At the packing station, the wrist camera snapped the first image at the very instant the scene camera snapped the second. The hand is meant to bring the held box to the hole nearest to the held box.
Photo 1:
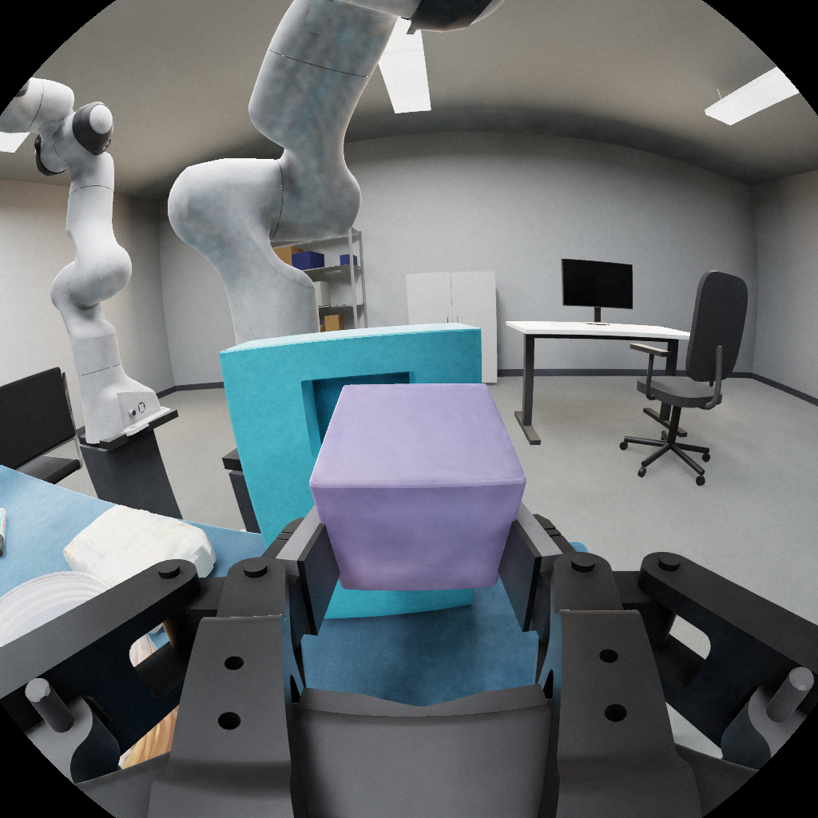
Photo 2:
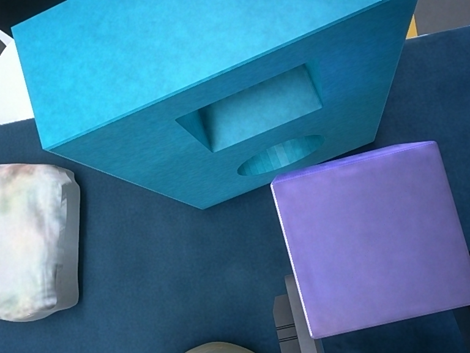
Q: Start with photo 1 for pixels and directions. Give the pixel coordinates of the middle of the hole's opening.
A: [362, 429]
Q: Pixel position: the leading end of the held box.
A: [415, 440]
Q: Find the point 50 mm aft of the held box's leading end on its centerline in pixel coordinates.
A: [417, 548]
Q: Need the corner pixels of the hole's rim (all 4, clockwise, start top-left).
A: [300, 380], [414, 371], [419, 472], [316, 481]
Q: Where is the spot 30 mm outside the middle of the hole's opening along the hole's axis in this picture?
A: [360, 456]
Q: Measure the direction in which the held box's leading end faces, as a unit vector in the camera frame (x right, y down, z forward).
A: [0.00, -0.52, 0.86]
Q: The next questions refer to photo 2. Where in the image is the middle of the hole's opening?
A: [257, 112]
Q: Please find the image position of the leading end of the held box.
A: [341, 159]
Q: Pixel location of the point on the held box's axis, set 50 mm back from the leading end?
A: [378, 296]
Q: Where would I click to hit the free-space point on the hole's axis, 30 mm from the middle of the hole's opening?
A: [285, 184]
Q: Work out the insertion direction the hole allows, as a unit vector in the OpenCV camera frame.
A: [-0.33, -0.91, 0.24]
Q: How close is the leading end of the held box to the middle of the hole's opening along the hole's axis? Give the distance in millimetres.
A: 30 mm
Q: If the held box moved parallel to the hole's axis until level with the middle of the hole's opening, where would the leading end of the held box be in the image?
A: [310, 85]
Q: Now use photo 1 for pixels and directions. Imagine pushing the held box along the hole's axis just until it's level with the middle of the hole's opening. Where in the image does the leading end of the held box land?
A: [407, 416]
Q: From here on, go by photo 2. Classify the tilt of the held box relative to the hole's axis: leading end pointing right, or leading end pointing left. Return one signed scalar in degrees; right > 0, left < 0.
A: 7
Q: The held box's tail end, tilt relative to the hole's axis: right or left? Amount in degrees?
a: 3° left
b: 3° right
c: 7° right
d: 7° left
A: d
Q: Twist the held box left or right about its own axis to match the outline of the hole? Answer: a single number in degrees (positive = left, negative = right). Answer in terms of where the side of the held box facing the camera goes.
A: 1
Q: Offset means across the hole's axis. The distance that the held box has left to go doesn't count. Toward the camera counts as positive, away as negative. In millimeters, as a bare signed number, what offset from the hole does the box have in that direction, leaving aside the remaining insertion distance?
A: 4
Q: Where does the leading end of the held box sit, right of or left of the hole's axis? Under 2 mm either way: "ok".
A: Right
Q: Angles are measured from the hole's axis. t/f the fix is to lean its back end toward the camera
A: true
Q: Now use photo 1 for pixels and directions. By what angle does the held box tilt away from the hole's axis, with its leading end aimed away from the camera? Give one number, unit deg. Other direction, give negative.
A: -13
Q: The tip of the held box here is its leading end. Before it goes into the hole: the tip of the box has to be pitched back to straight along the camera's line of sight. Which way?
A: Away from the lens
